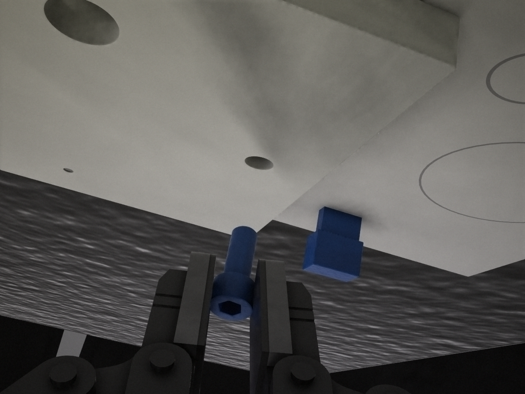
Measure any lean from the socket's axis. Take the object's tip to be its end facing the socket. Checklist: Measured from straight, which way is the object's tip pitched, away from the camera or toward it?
The tip is pitched 21° away from the camera.
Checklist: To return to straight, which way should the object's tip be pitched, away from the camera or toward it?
The tip should be pitched 21° toward the camera.
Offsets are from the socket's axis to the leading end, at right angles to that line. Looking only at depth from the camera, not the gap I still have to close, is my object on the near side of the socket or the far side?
It's on the far side.
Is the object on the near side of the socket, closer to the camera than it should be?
No
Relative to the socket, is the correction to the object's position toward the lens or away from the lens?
Toward the lens
